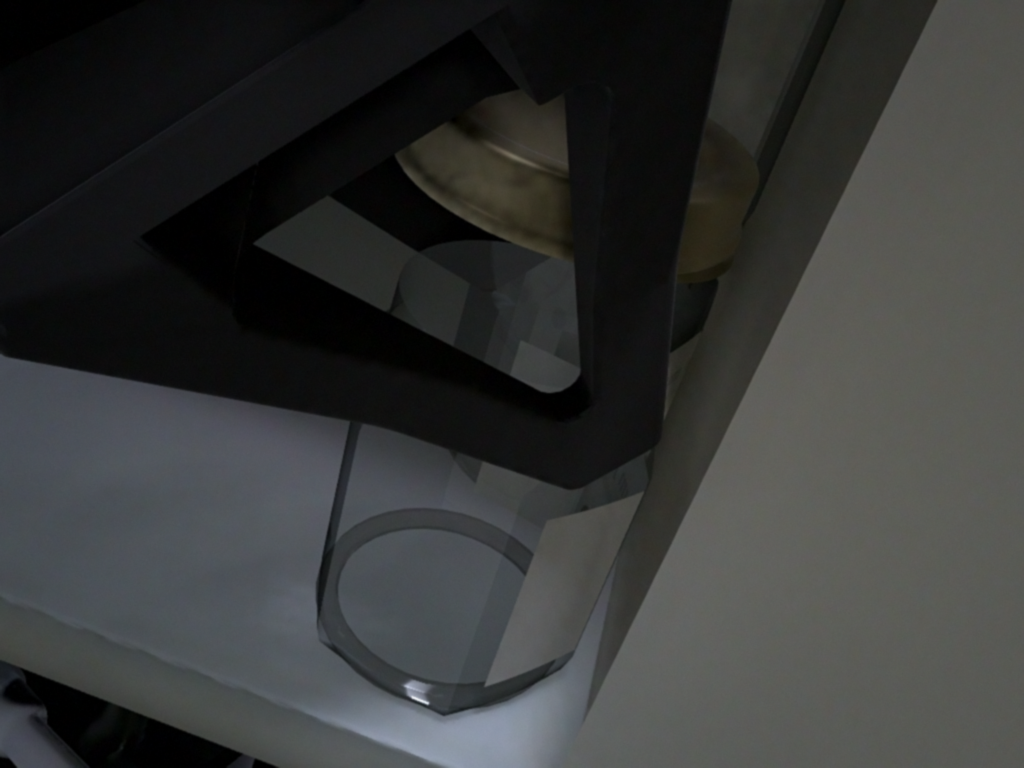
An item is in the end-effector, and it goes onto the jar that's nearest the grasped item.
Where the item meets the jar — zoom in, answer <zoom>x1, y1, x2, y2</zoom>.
<zoom>200, 0, 820, 620</zoom>
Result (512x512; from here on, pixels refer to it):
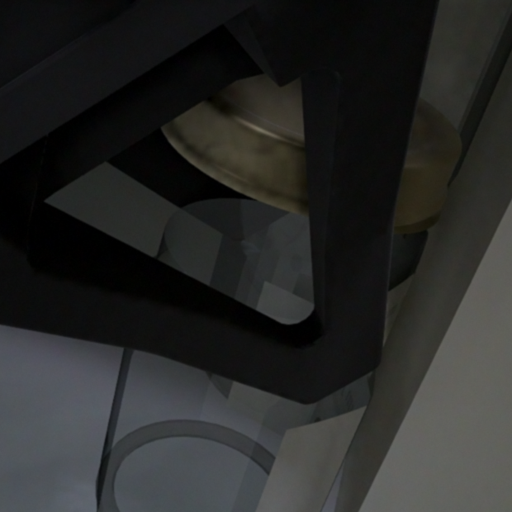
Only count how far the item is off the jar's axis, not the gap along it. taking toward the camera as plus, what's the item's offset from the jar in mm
+3 mm
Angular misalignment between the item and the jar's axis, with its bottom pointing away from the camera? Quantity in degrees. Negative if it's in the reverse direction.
+1
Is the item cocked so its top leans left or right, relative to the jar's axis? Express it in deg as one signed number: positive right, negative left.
+1
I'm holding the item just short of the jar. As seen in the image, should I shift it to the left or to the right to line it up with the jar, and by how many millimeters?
To the right, 1 mm
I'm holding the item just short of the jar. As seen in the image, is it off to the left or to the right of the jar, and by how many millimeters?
To the left, 1 mm
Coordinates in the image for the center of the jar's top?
(277, 253)
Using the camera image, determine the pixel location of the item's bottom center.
(303, 149)
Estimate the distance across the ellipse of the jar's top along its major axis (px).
230 px
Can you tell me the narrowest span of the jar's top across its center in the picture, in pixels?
109 px
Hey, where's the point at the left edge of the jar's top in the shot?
(167, 218)
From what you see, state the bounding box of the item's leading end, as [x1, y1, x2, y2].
[157, 86, 443, 229]
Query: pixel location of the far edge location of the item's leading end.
(318, 104)
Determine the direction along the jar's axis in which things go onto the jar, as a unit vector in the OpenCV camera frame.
[-0.26, 0.80, 0.54]
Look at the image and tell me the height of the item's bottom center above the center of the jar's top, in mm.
21 mm
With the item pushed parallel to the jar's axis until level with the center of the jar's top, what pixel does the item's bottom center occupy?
(268, 260)
